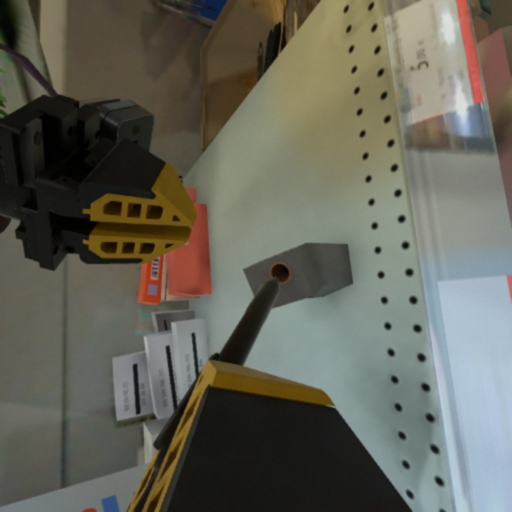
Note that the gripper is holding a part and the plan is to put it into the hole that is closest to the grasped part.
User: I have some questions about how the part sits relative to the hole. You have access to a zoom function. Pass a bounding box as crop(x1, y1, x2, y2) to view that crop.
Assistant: crop(240, 240, 340, 340)
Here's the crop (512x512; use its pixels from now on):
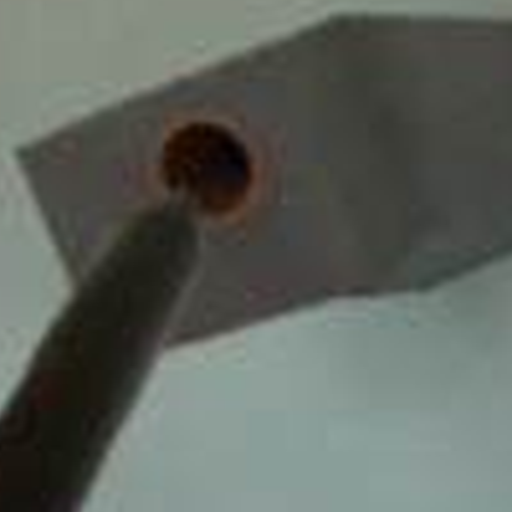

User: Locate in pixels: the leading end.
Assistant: (185, 199)

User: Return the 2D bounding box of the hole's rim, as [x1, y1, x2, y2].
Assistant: [160, 122, 251, 217]

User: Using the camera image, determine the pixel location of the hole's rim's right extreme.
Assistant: (252, 176)

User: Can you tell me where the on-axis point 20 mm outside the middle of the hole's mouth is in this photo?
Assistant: (144, 209)

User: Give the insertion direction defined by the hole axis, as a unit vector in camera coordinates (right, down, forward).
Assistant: [0.44, -0.20, 0.87]

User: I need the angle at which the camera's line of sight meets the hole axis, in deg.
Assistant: 27

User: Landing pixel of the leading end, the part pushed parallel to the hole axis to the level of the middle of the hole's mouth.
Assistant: (236, 164)

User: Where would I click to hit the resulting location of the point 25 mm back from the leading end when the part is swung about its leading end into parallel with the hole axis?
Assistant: (96, 258)

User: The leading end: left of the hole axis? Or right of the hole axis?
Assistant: right

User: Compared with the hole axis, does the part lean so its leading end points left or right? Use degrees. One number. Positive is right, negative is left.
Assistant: -11

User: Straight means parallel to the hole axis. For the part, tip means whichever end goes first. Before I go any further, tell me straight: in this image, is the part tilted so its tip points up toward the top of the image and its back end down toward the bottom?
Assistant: Yes

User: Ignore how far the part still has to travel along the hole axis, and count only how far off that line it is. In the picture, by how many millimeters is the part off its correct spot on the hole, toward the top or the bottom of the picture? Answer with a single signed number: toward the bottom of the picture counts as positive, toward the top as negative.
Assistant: -1.3 mm

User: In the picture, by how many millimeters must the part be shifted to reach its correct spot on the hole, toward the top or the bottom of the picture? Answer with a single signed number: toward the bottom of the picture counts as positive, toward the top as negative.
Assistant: +1.3 mm

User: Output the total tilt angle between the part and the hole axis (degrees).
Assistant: 12
